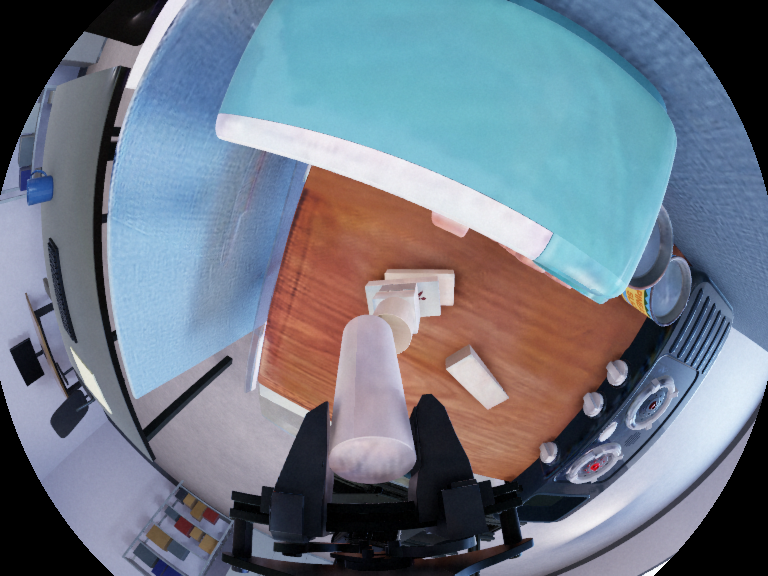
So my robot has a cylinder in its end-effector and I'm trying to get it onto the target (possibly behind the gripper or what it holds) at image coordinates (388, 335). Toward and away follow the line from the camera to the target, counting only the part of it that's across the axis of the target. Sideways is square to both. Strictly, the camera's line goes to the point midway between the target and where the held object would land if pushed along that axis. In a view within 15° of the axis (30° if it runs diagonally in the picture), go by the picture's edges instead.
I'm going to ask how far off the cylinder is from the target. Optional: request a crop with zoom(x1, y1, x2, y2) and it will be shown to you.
zoom(200, 260, 460, 520)
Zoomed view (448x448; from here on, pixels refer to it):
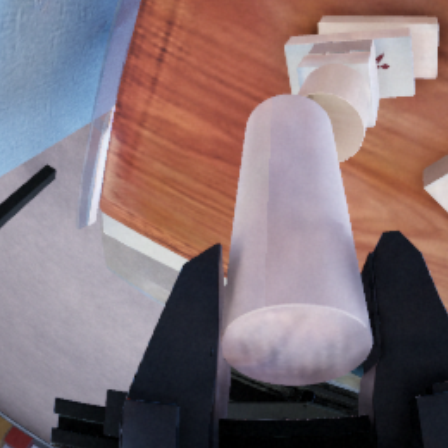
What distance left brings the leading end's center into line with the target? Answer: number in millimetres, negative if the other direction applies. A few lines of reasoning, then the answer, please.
Leading end at (288, 132), target at (323, 129)
Gap along the axis ≈ 9.0 mm
Pushed straight on, it lands at (294, 120)
Its miss has a component of 30.5 px left
Scale that way ≈ 2.75 px/mm
Offset = 30.5 / 2.75 = 11.1 mm
Answer: -11.1
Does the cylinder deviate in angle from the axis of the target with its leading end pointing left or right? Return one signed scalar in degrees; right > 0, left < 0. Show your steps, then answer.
Leading end at (288, 132)
50 mm back along its center line: (291, 227)
If it were straight, that would be at (243, 222)
The difference has a component of 45.8 px right
At about 3.9 px/mm, that's 45.8 / 3.9 = 11.7 mm
Its tail end leans asin(11.7 / 50) = 14° that way, so its leading end points left
Answer: -14
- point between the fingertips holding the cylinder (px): (292, 255)
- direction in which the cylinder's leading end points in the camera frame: [-0.07, -0.33, 0.94]
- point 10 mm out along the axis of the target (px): (319, 143)
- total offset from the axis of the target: 11.1 mm
